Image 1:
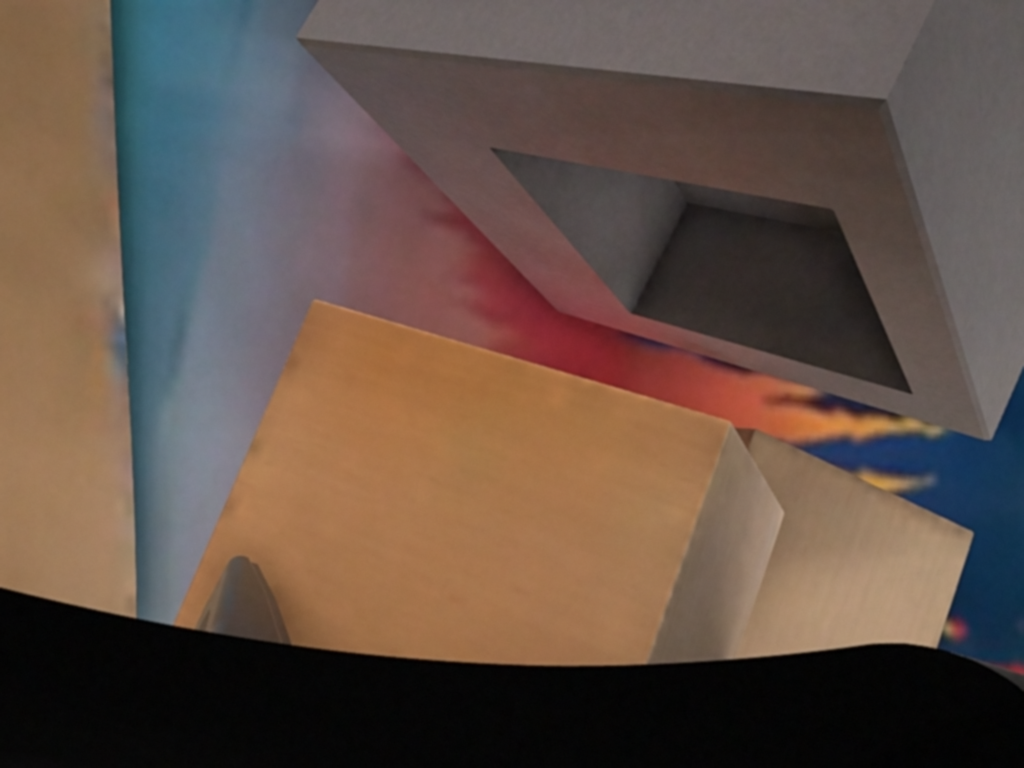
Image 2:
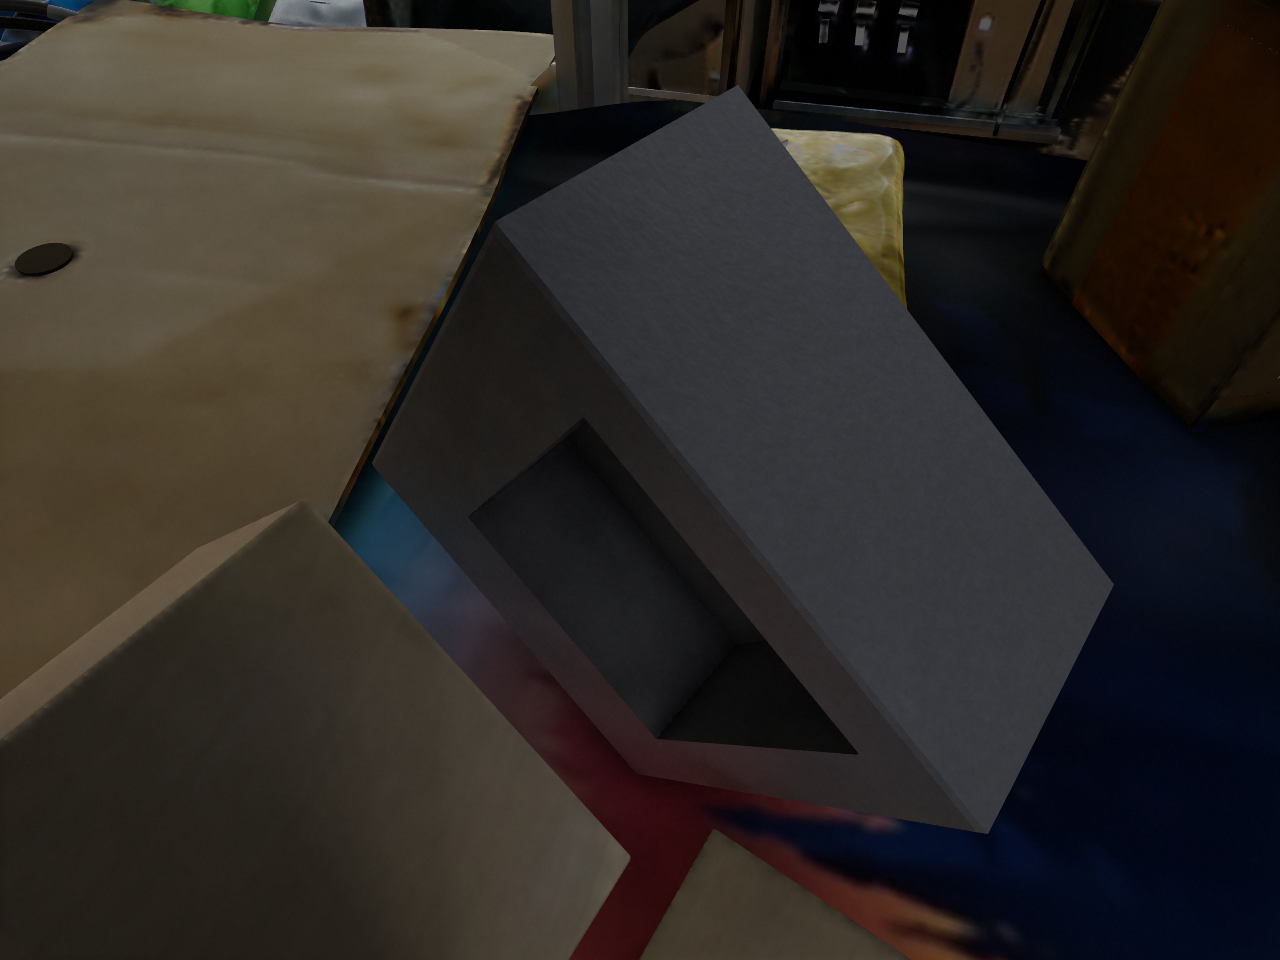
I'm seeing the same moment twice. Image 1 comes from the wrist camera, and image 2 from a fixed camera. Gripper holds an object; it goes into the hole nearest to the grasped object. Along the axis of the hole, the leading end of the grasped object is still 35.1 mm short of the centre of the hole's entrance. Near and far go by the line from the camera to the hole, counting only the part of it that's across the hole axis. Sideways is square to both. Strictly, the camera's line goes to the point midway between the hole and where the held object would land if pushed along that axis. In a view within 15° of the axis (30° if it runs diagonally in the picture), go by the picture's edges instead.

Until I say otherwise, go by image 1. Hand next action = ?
Tilt the object's back end 7° left, pivoting on its leading end. Turn it 12° counterclockwise, as seen from its back end. Move the object 9 mm right and 16 mm away from the camera. Then push it straight in.
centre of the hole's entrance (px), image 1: [706, 274]
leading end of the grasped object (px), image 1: [570, 414]
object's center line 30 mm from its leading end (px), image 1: [497, 606]
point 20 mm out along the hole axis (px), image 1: [654, 376]
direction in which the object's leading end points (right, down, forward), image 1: [0.36, -0.92, 0.16]
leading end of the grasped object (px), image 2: [388, 681]
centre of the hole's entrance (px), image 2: [627, 614]
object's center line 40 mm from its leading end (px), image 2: [127, 955]
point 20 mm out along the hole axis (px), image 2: [544, 700]
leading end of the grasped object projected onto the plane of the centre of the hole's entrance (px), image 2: [560, 529]
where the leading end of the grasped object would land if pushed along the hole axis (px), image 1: [672, 217]

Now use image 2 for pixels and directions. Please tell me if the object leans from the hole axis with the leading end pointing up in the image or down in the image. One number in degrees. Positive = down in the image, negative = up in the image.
-5

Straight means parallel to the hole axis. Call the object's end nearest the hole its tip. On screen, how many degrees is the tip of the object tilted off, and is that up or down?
5°, up
